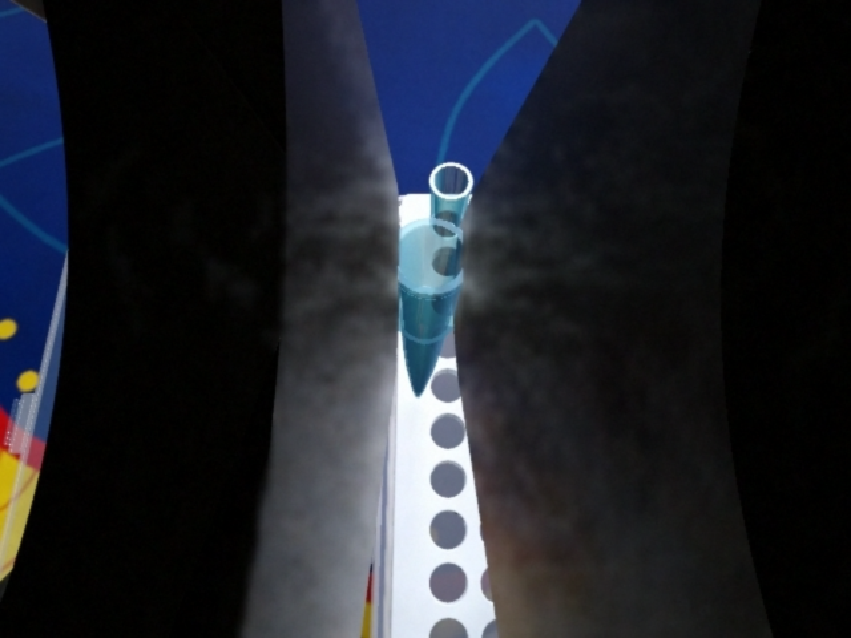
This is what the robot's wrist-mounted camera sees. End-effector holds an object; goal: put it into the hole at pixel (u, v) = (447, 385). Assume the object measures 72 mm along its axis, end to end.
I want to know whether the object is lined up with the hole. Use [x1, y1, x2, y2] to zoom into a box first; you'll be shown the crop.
[350, 280, 520, 450]
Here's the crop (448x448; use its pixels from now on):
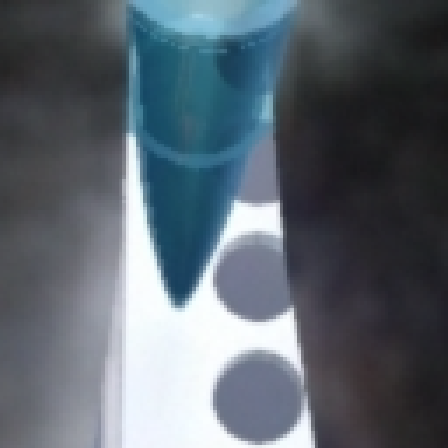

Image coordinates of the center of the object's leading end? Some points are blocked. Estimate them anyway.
(179, 301)

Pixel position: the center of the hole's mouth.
(258, 276)

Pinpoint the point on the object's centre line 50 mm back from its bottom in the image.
(197, 104)

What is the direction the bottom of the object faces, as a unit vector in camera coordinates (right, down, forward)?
[-0.03, 0.34, 0.94]

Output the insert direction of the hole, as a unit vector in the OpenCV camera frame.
[-0.01, 0.34, 0.94]

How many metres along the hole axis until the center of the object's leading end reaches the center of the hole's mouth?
Unclear when looking along the axis: roughly 0.0000 to 0.0100 m. A side view would help.

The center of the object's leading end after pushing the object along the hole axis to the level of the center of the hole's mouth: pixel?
(179, 308)

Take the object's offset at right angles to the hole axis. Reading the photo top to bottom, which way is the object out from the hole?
Toward the bottom

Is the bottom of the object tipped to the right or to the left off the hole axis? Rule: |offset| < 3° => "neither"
neither

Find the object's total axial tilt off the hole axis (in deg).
1.1°
